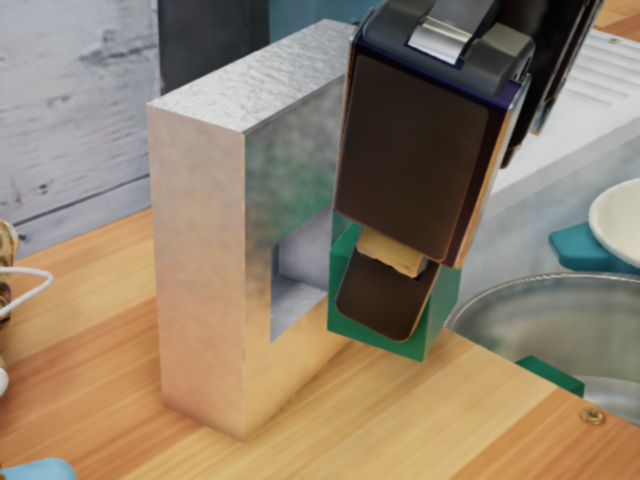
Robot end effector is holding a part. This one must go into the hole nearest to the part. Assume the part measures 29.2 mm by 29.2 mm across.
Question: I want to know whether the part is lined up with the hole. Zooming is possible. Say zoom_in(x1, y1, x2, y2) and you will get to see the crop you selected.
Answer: zoom_in(250, 140, 500, 390)
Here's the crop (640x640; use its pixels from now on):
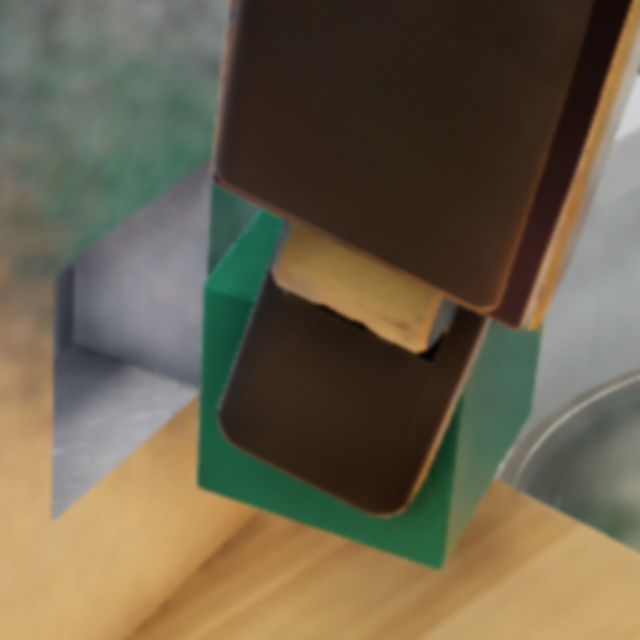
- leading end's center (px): [253, 313]
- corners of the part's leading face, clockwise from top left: [313, 138], [299, 340], [194, 489], [201, 281]
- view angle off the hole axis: 63.8 deg
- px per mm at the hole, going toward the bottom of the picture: 9.5
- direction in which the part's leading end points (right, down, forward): [-0.90, -0.28, 0.33]
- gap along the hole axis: 4 mm
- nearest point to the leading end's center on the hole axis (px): [169, 349]
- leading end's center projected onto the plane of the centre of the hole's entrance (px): [219, 301]
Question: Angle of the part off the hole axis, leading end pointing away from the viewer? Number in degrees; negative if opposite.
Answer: -6.3
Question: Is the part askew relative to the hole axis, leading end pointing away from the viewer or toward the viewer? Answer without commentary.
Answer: toward
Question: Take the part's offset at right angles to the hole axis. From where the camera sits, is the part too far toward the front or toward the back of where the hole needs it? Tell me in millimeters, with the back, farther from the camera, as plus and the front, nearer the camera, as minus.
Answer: +18 mm
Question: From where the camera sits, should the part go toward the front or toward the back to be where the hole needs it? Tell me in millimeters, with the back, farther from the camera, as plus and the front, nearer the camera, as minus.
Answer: -18 mm
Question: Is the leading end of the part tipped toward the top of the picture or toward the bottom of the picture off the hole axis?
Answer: down
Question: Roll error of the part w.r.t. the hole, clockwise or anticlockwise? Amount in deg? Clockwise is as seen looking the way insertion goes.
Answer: anticlockwise, 6.8 deg
